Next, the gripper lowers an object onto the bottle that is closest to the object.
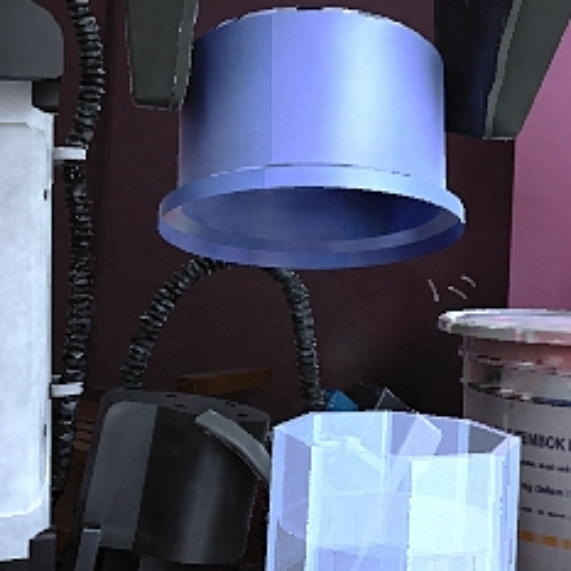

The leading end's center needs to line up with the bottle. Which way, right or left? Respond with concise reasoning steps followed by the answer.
Leading end at [312, 233], bottle at [398, 432]
Gap along the axis ≈ 21.6 mm
Pushed straight on, it lands at [300, 434]
Its miss has a component of 97.6 px left
Scale that way ≈ 9.1 px/mm
Offset = 97.6 / 9.1 = 10.7 mm
Answer: Right
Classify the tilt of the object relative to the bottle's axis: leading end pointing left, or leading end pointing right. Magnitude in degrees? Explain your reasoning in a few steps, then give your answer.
Leading end at [312, 233]
20 mm back along its center line: [312, 66]
If it were straight, that would be at [322, 52]
The difference has a component of 11.0 px left
At about 8.86 px/mm, that's 11.0 / 8.86 = 1.2 mm
Its top leans asin(1.2 / 20) = 3° that way, so its leading end points right
Answer: Right, 3°
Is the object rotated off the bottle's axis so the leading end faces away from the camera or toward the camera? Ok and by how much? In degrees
Toward, 15°
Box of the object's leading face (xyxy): [158, 186, 464, 268]
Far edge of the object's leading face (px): [318, 268]
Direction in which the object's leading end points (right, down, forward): [0.01, 0.95, -0.30]
